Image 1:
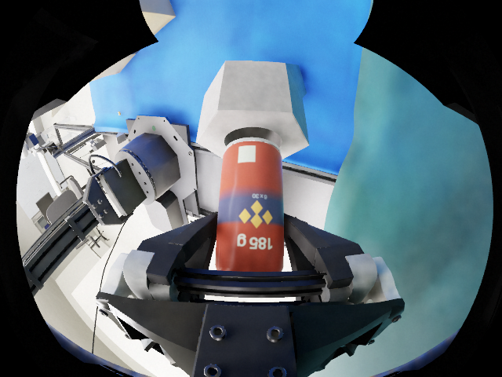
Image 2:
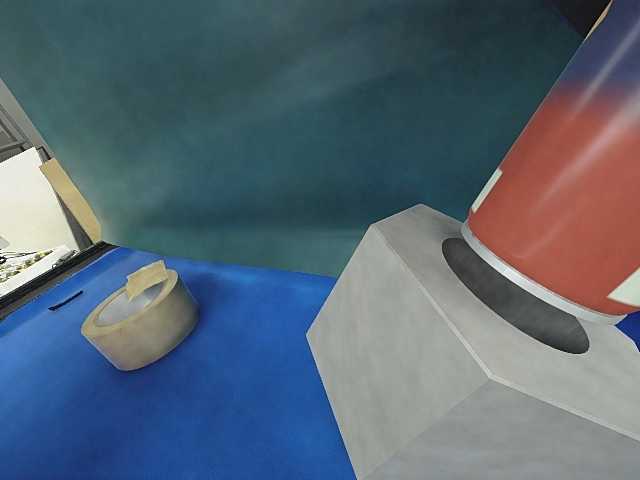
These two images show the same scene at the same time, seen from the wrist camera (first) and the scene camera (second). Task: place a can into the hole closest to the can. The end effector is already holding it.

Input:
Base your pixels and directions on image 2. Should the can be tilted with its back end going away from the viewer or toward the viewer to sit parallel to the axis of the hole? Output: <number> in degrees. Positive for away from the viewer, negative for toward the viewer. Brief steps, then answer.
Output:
If it were straight, the can would be seen about 76° from end-on
It's seen about 75° from end-on
Its back end leans 76 - 75 = 1° toward the viewer, so its leading end points away from the viewer
Final answer: 1
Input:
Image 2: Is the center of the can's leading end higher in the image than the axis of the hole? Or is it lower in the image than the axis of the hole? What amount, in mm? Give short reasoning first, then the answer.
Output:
Leading end at [532, 264], hole at [509, 285]
Gap along the axis ≈ 10.5 mm
Pushed straight in, it lands at [510, 286]
Its miss has a component of 0.9 px toward the bottom of the picture
Scale that way ≈ 3.27 px/mm
Offset = 0.9 / 3.27 = 0.3 mm
Final answer: 0.3 mm lower
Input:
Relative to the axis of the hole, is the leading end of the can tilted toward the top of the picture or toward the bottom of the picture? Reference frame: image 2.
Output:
Down
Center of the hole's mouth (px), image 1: [253, 143]
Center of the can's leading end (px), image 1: [252, 153]
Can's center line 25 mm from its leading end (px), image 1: [251, 178]
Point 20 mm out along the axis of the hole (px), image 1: [252, 162]
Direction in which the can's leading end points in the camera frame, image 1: [0.03, -0.94, 0.33]
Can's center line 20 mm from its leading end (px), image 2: [577, 214]
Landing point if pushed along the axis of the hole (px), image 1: [252, 143]
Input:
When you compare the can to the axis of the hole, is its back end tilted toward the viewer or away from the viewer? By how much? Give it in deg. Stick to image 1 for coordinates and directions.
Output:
4° toward
